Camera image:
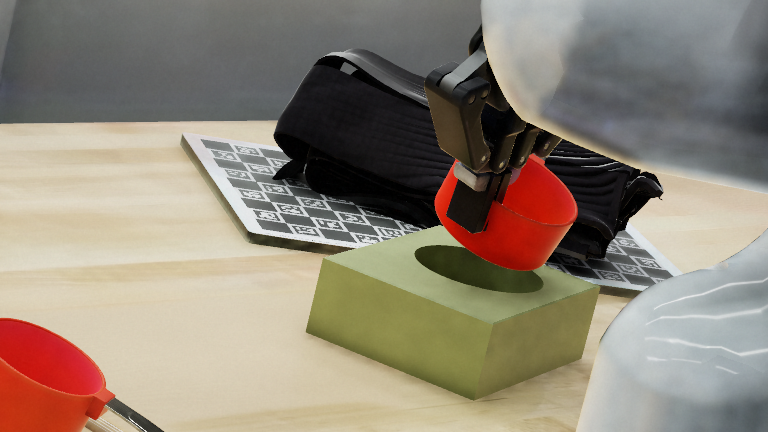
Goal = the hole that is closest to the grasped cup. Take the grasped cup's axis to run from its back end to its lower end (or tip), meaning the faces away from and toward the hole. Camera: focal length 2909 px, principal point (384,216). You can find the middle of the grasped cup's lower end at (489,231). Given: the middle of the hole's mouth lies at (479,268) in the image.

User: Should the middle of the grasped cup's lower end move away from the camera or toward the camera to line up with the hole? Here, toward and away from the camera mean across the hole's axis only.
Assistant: Toward
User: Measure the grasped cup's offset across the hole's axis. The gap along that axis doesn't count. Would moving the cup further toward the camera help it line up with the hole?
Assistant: Yes
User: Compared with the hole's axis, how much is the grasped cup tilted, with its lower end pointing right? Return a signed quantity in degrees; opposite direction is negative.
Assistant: -16
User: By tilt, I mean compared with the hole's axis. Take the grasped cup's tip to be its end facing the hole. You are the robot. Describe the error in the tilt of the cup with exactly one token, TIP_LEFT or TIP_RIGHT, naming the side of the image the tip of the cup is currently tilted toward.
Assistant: TIP_LEFT
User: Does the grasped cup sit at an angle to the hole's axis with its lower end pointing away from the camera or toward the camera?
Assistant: Away
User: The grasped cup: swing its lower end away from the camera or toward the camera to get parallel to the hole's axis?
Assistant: Toward
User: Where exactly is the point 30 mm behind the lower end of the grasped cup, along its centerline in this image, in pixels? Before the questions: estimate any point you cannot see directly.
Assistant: (515,189)
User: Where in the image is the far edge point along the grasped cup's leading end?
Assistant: (499,205)
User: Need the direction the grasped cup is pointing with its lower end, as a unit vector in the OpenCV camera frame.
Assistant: [-0.46, 0.76, 0.46]
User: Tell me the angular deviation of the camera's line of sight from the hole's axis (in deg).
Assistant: 74 degrees
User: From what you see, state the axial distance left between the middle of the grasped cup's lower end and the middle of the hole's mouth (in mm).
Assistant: 19.7 mm
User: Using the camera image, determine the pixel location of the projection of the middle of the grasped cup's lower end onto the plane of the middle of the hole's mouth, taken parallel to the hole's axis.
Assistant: (480,264)
